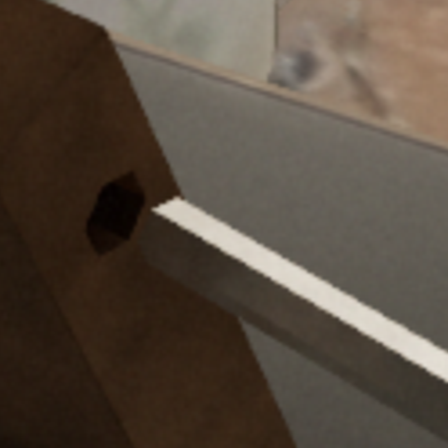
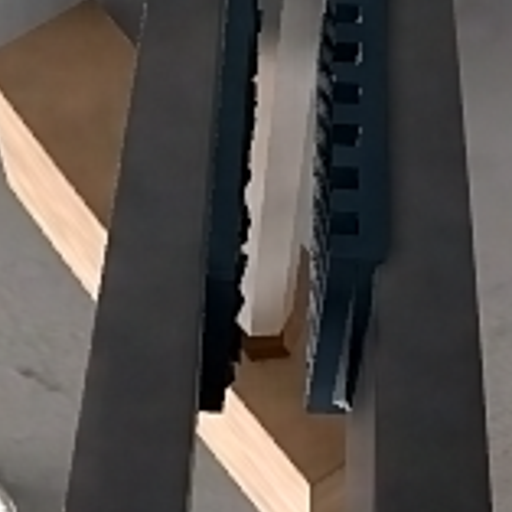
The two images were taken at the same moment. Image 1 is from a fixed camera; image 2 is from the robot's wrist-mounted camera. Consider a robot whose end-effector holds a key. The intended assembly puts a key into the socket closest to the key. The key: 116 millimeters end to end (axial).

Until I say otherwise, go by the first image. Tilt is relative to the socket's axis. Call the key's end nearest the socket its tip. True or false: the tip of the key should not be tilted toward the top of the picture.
True
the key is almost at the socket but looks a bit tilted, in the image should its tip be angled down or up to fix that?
its tip should be angled down.
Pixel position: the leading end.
(162, 230)
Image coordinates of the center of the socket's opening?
(115, 213)
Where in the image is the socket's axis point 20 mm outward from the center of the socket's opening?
(270, 287)
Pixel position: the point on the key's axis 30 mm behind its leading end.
(387, 364)
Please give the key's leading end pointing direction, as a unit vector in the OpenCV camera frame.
[-0.73, -0.43, 0.52]
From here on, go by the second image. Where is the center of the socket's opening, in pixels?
(267, 329)
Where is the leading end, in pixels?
(262, 312)
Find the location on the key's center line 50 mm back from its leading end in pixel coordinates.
(284, 68)
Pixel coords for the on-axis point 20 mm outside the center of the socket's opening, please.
(264, 256)
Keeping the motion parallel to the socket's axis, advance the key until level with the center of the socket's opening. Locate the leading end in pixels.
(263, 332)
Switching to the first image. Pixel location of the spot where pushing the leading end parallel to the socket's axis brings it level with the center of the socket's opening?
(119, 209)
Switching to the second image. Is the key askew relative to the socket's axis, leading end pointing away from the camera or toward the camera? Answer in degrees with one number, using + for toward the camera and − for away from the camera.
3
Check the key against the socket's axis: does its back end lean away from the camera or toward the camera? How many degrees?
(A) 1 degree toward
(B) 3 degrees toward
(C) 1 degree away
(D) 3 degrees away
D
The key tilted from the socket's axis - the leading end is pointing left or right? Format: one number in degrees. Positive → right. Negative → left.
-4
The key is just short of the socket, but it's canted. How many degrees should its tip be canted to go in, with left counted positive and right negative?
-4°
